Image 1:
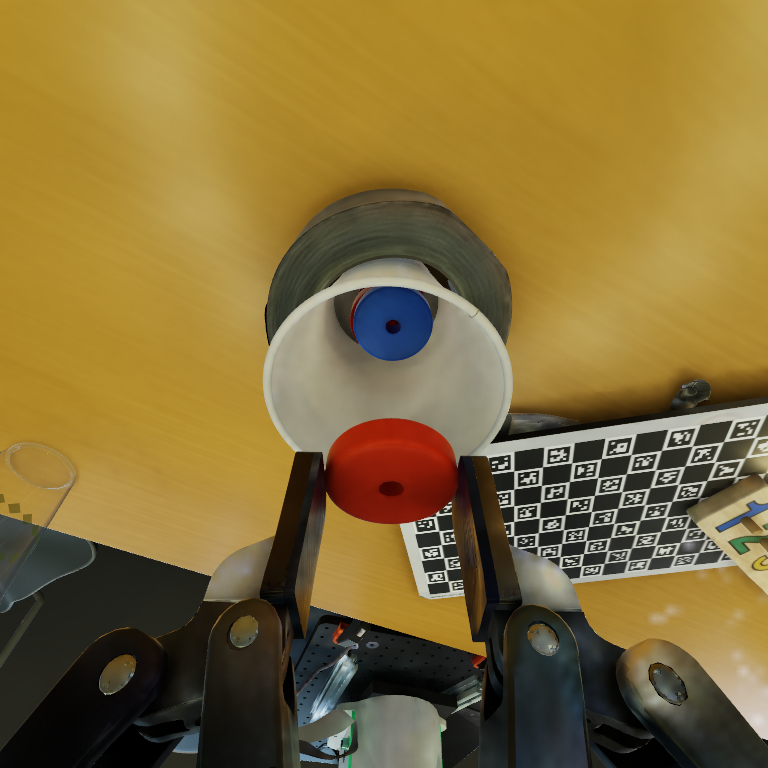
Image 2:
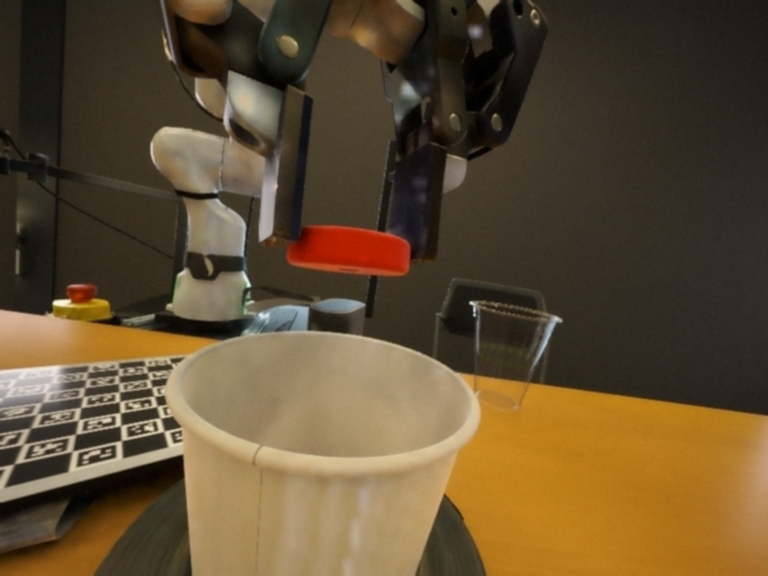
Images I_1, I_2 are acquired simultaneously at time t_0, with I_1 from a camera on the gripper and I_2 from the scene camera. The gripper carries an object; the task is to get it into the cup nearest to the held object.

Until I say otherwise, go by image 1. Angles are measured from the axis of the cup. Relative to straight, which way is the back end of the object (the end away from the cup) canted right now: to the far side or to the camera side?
Far side
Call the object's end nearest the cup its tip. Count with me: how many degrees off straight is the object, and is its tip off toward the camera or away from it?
7.8 degrees, toward the camera.
